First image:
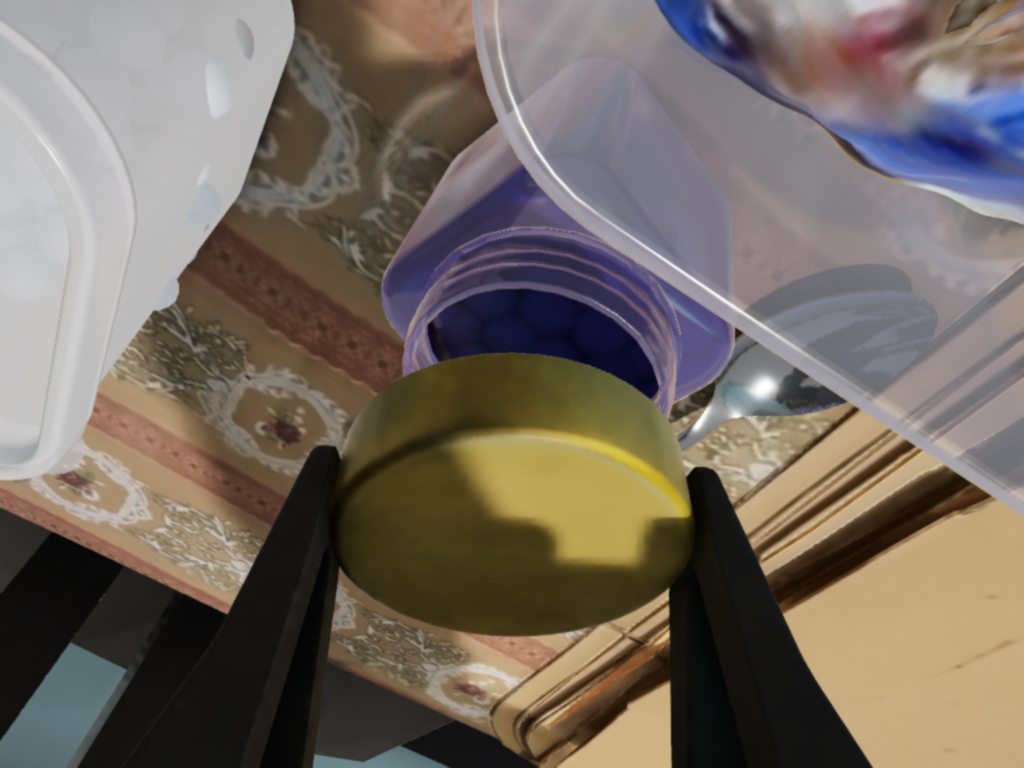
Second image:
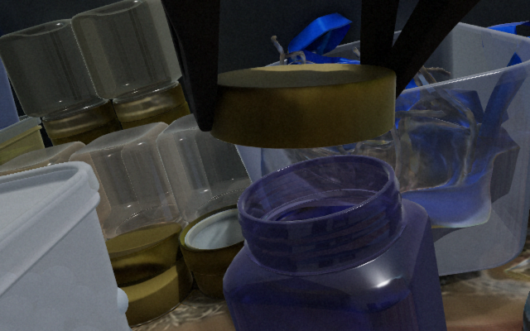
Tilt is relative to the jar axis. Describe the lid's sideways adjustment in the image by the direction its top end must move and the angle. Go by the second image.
Left, 11°
